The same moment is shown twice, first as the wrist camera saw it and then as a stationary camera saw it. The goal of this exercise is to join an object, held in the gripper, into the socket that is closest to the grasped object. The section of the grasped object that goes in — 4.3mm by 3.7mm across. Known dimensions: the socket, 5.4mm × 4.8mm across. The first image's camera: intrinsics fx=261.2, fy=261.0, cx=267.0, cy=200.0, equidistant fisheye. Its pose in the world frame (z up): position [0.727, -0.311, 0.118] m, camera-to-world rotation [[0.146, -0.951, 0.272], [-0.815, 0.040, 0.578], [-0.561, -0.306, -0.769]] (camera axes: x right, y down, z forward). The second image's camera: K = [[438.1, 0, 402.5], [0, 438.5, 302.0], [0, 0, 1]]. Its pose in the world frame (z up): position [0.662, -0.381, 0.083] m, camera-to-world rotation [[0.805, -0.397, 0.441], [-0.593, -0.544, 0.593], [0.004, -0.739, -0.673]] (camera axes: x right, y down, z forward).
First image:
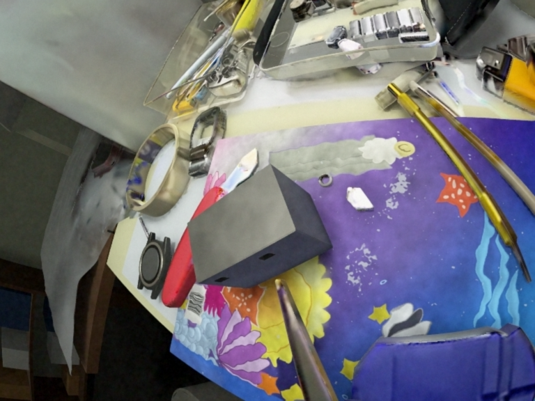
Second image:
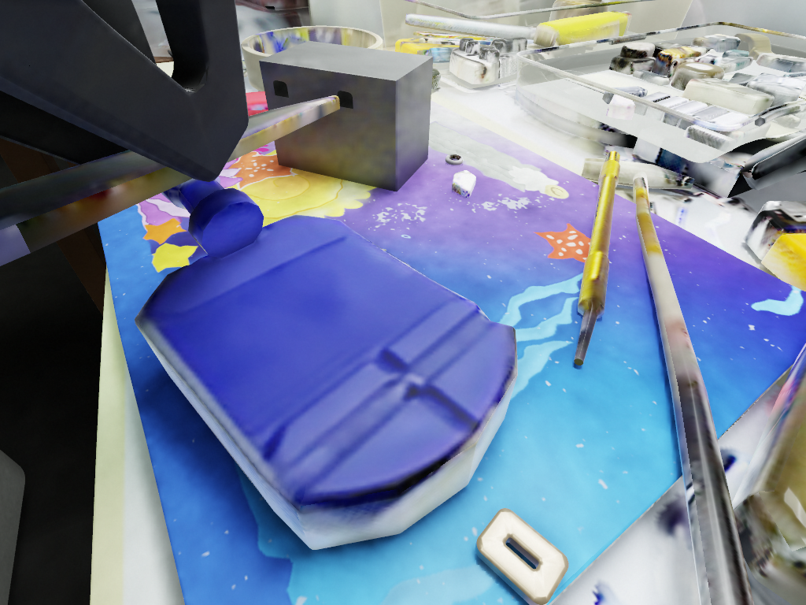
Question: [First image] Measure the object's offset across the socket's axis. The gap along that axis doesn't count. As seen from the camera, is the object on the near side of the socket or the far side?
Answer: near
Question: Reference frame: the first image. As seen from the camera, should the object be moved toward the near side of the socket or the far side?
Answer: far
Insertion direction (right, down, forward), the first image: [-0.28, -0.81, 0.52]
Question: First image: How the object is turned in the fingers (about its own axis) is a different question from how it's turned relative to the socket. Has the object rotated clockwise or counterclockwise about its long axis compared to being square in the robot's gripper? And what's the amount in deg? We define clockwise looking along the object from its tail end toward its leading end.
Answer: Counterclockwise, 3.4°
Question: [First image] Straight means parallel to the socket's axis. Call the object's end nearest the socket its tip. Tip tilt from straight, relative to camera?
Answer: 10.6° away from the camera.
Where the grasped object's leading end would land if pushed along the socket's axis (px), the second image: [355, 90]
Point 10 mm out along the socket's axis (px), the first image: [274, 281]
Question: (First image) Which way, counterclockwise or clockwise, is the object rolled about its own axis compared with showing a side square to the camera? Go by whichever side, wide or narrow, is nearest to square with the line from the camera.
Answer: Counterclockwise
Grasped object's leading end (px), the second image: [336, 101]
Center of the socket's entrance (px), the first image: [266, 256]
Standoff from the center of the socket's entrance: 11 mm
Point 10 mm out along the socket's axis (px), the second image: [328, 109]
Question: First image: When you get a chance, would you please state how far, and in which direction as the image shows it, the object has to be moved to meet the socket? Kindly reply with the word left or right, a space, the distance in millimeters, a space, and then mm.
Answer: left 2 mm
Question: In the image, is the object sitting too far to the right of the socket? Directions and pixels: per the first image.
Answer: Yes
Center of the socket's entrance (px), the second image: [345, 99]
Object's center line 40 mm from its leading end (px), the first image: [318, 391]
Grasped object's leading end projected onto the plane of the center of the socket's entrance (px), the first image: [269, 251]
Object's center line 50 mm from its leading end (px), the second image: [230, 140]
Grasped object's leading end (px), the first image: [278, 279]
